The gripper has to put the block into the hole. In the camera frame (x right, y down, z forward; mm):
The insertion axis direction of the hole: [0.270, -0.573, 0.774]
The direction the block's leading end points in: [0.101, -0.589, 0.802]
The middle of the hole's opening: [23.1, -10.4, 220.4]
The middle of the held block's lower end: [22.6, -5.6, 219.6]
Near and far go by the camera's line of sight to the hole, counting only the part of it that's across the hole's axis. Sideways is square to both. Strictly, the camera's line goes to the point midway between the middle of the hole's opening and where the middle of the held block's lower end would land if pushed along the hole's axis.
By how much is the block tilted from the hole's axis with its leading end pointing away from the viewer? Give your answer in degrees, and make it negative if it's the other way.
2
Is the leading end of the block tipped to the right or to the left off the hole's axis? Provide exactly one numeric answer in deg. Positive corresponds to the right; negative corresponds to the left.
-10
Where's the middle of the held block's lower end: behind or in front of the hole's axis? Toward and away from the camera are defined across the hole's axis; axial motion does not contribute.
behind
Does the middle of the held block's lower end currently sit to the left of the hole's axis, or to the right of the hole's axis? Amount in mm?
right, 1.2 mm
